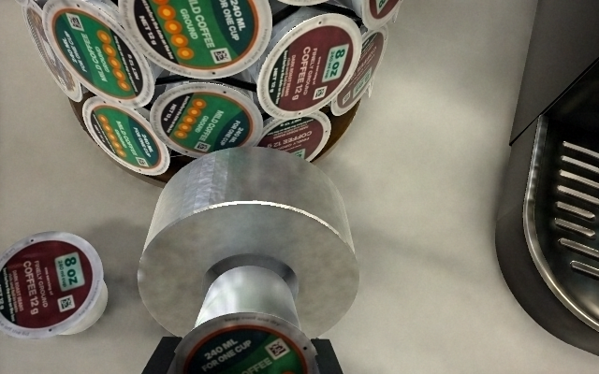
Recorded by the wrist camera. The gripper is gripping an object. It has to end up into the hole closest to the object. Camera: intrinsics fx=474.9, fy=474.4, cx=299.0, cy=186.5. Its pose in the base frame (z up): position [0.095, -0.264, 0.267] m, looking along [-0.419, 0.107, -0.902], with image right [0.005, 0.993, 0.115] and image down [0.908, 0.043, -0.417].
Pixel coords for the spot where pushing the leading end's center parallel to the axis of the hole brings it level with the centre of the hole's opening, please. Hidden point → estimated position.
[250, 290]
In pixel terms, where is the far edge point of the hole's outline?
[249, 320]
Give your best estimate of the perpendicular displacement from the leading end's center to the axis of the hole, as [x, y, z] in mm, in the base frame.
[-0.4, 0.2, 0.7]
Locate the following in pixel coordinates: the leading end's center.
[249, 301]
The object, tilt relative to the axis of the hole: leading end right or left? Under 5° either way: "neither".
neither
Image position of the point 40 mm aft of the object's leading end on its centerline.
[246, 367]
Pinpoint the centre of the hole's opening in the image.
[250, 288]
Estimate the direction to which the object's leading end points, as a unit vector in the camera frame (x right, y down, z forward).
[-0.07, -0.34, 0.94]
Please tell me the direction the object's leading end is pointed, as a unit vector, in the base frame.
[-0.70, 0.02, -0.71]
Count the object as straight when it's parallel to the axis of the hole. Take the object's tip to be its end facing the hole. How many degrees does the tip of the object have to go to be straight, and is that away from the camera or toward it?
16.0°, toward the camera
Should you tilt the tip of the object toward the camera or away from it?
toward
